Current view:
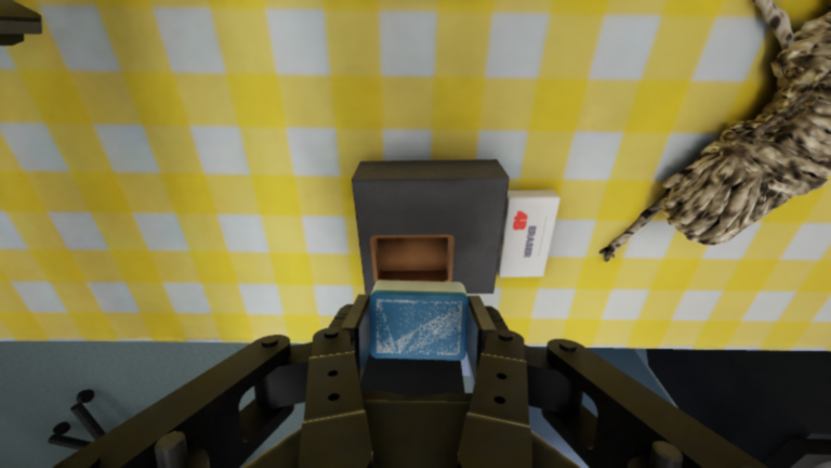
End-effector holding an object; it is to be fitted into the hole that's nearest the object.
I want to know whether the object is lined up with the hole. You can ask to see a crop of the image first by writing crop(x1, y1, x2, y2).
crop(320, 220, 500, 400)
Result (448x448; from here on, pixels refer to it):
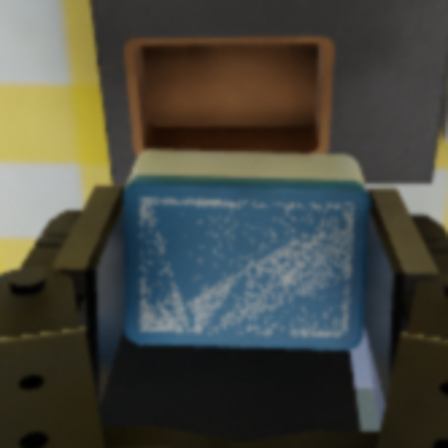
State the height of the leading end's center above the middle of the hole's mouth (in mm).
39 mm
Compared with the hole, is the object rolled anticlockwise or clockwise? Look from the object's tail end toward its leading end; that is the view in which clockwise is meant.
clockwise
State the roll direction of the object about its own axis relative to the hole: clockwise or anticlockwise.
clockwise
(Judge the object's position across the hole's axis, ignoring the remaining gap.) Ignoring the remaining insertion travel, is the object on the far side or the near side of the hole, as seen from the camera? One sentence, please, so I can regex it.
It is on the far side.
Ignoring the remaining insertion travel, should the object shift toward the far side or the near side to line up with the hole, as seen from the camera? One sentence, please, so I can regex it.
It should shift toward the near side.
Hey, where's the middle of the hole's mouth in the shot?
(230, 101)
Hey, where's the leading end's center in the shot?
(245, 222)
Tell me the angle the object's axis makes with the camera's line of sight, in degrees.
24.5°
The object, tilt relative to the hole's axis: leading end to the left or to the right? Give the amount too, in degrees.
right, 0.8°
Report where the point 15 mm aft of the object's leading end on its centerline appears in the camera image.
(245, 258)
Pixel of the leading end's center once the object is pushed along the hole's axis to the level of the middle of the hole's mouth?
(245, 107)
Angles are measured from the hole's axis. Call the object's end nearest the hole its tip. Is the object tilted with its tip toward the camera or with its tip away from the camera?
It's tilted 18.8° with its tip away from the camera.
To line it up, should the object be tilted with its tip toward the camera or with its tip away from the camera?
Tilt it 18.8° with its tip toward the camera.
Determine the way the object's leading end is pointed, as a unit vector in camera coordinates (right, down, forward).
[0.02, -0.20, 0.98]
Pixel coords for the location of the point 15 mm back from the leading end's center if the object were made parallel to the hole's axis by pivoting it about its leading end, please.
(246, 280)
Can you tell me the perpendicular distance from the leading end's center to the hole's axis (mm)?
4 mm
